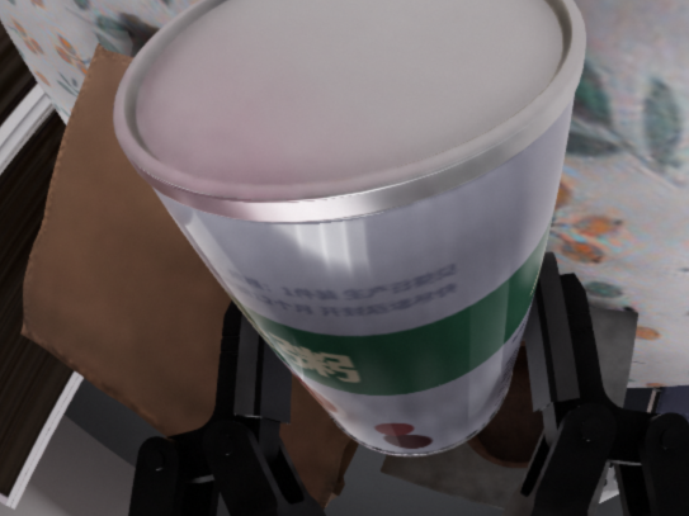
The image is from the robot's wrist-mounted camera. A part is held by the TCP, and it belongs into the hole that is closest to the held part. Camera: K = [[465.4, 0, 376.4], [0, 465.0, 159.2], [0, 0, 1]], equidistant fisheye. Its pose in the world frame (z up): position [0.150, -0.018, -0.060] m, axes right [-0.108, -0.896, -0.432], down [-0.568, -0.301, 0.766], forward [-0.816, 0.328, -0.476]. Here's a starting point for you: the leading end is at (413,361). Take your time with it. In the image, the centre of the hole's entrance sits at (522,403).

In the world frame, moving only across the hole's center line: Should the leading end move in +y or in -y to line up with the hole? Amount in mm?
-y, 19.7 mm

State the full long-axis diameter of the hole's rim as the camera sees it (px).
124 px

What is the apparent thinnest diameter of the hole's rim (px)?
114 px

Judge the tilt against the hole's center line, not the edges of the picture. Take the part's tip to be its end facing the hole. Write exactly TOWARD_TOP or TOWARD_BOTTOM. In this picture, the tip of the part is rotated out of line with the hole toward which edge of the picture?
TOWARD_BOTTOM

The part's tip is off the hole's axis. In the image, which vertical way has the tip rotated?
Down

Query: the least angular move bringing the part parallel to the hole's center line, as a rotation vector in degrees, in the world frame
[3, -9, 9]

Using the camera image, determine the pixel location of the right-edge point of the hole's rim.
(583,390)

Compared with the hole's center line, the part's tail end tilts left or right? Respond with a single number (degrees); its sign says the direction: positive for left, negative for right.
-12

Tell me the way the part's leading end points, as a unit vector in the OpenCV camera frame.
[0.15, 0.72, 0.68]

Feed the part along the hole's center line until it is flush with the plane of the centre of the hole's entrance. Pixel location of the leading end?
(477,418)

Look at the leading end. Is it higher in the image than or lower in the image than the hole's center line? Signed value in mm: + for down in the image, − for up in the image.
5.0

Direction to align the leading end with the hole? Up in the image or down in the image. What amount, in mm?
Up, 5.0 mm

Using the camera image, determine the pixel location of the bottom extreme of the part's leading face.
(415,457)

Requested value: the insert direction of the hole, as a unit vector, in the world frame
[-0.96, -0.28, 0.00]

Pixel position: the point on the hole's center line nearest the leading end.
(490,335)

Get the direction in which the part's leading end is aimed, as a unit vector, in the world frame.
[-0.98, -0.12, 0.16]
